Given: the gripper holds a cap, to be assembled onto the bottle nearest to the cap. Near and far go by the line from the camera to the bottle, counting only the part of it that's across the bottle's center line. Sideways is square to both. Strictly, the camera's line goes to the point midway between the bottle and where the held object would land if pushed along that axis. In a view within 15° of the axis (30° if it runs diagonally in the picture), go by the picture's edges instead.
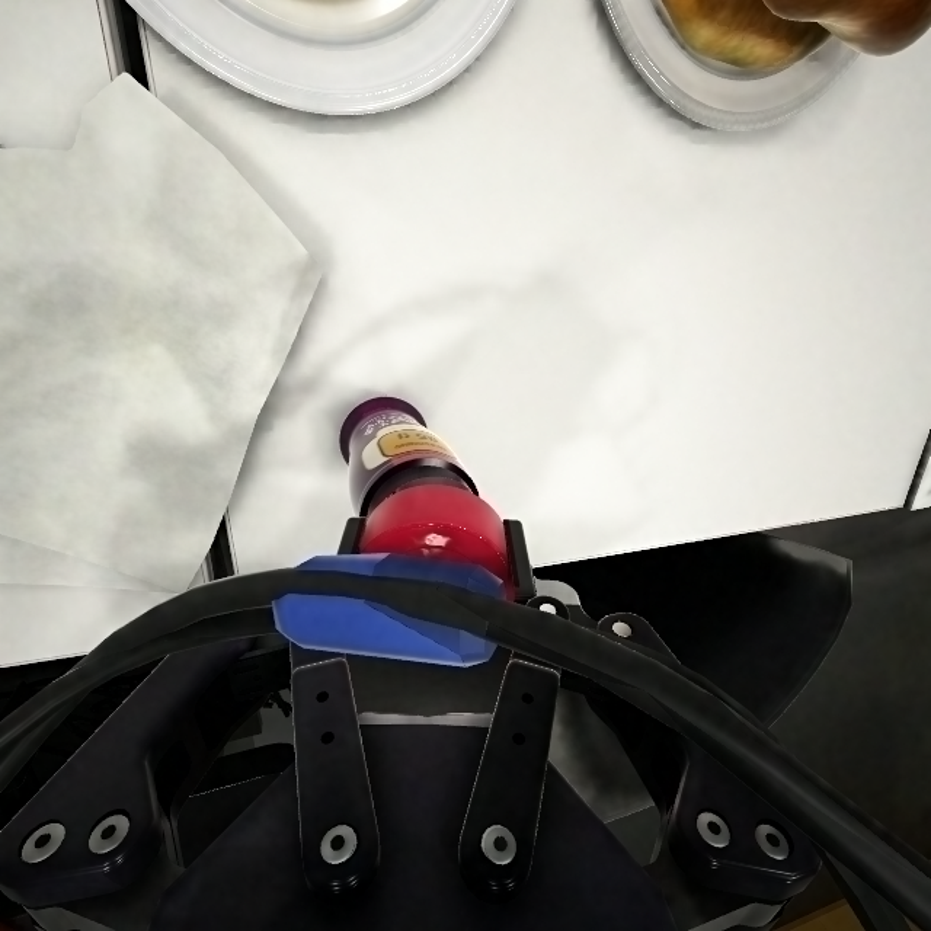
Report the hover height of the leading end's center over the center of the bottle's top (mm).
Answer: 10.0 mm
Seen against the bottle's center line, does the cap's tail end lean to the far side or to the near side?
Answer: far side
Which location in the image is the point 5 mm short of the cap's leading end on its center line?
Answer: [435, 553]
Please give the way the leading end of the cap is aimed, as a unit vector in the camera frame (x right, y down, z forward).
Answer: [-0.01, -0.51, 0.86]
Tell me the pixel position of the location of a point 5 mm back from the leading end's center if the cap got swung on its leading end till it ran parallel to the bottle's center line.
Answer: [439, 551]
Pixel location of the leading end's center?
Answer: [435, 544]
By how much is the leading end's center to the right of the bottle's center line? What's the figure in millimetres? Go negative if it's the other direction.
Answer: 0.0
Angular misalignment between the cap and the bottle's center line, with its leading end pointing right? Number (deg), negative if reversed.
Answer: 19
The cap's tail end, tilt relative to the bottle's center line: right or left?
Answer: left
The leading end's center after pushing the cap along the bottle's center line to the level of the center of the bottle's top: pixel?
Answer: [428, 530]
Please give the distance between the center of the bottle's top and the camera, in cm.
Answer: 18.4 cm
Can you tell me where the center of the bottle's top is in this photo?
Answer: [429, 530]
